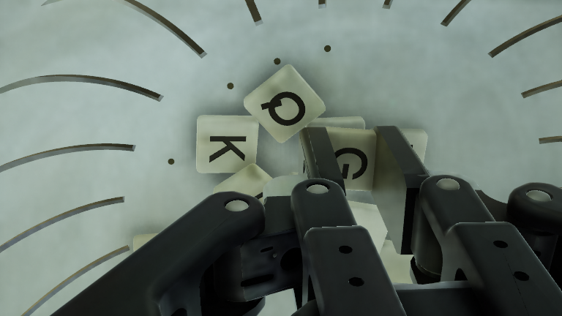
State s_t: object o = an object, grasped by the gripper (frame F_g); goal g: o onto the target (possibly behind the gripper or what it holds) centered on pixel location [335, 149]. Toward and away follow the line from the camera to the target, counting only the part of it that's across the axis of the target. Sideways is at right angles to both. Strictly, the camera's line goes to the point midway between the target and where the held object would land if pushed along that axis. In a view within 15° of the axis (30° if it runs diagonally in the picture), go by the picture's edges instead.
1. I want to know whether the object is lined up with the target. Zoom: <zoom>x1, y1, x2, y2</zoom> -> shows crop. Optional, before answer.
<zoom>260, 80, 410, 230</zoom>
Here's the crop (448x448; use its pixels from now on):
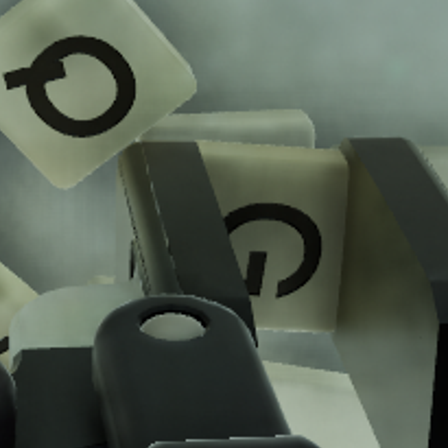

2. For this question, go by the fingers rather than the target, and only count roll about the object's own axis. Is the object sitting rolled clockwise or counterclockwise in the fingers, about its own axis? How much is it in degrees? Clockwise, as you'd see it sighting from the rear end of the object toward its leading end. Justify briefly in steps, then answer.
Across its leading end, its midline runs from [165, 222] to [347, 234]
Square in the fingers, that would run from [164, 230] to [349, 226]
So it's rolled about 5° clockwise
Final answer: 5 degrees clockwise

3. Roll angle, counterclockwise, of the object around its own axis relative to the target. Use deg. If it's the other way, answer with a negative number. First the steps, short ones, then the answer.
Across its leading end, its midline runs from [165, 222] to [347, 234]
Matched to the target, that would run from [164, 232] to [349, 224]
So it's rolled about 7° clockwise
Final answer: -7

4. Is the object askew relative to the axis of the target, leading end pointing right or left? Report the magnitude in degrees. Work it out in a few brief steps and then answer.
Leading end at [257, 228]
10 mm back along its center line: [275, 273]
If it were straight, that would be at [276, 272]
The difference has a component of 1.5 px left
At about 10.48 px/mm, that's 1.5 / 10.48 = 0.1 mm
Its rear end leans asin(0.1 / 10) = 1° that way, so its leading end points right
Final answer: 1 degree right

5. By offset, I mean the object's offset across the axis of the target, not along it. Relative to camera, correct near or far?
Far

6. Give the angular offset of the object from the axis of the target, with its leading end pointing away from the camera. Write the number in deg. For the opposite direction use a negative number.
0

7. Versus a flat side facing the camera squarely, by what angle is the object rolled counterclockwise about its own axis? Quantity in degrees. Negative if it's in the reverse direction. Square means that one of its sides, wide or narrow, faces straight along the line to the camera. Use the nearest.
-28

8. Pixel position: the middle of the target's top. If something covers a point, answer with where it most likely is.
[227, 208]

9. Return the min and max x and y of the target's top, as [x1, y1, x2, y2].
[138, 122, 318, 291]

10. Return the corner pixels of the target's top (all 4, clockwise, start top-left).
[139, 130], [318, 122], [310, 282], [138, 291]

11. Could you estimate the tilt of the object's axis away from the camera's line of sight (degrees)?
28

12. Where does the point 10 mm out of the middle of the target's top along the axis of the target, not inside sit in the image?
[243, 249]

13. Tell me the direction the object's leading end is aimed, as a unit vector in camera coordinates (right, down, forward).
[-0.07, -0.44, 0.90]

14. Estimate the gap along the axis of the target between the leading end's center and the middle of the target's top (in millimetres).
10.5

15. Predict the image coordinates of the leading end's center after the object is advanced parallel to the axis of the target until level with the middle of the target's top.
[239, 186]
